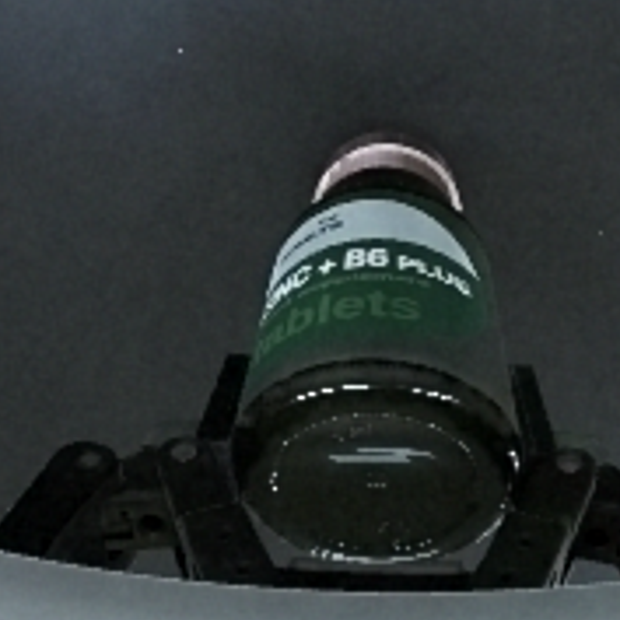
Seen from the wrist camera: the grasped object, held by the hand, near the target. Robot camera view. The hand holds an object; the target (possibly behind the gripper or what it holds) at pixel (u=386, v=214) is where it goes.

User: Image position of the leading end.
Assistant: (384, 231)
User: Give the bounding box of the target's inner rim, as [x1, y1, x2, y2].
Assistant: [319, 151, 452, 274]
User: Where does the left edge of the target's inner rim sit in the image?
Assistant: (318, 213)
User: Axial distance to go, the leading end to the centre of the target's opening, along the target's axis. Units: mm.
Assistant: Hard to tell from this far: probably 4 to 34 mm. A closer look would settle it.
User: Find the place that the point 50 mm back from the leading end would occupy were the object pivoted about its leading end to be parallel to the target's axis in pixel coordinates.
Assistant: (383, 303)
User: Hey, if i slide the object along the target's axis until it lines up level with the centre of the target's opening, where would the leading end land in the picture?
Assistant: (385, 203)
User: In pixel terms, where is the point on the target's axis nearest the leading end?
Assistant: (386, 243)
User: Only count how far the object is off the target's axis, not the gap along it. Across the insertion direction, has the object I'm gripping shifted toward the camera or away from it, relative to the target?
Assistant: It has shifted toward the camera.
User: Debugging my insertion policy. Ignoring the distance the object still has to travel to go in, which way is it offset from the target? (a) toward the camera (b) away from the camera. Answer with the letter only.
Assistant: a
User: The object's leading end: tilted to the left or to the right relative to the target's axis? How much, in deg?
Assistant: right, 0.8°
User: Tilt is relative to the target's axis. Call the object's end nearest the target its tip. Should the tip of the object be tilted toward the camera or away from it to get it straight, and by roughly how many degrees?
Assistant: Away from the camera, 6.0°
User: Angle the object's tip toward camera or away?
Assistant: away
